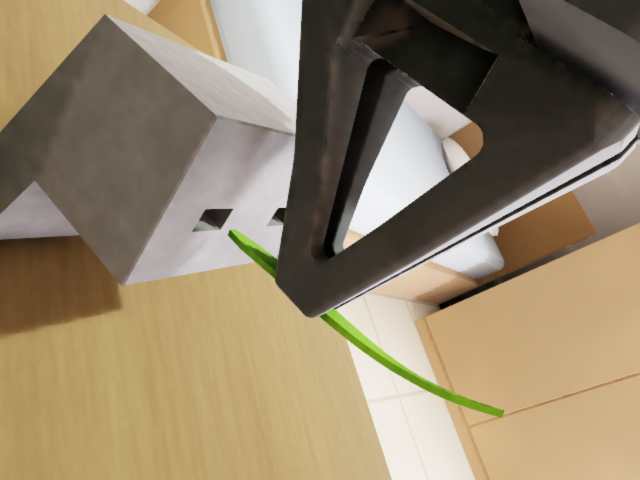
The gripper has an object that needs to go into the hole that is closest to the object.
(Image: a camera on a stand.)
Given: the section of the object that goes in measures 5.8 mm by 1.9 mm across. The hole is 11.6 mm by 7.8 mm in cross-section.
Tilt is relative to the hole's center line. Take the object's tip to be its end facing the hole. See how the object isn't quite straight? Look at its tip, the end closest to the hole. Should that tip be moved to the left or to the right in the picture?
Right
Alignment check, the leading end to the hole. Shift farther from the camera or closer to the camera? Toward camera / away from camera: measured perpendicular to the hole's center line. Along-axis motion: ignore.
closer
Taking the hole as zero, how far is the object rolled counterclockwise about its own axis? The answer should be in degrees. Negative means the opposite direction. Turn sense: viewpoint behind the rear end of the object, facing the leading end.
2
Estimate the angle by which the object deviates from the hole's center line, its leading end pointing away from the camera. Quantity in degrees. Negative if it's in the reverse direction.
4
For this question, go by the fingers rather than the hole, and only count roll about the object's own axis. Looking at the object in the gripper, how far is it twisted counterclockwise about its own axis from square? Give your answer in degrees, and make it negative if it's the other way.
2
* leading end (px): (230, 231)
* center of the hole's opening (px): (213, 220)
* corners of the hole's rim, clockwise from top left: (205, 209), (233, 208), (220, 229), (191, 231)
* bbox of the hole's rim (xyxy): [191, 208, 233, 231]
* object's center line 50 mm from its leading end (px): (369, 343)
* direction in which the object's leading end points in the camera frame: [-0.74, -0.55, 0.38]
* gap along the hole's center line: 4 mm
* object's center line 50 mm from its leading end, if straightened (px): (357, 360)
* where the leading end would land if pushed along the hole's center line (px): (222, 223)
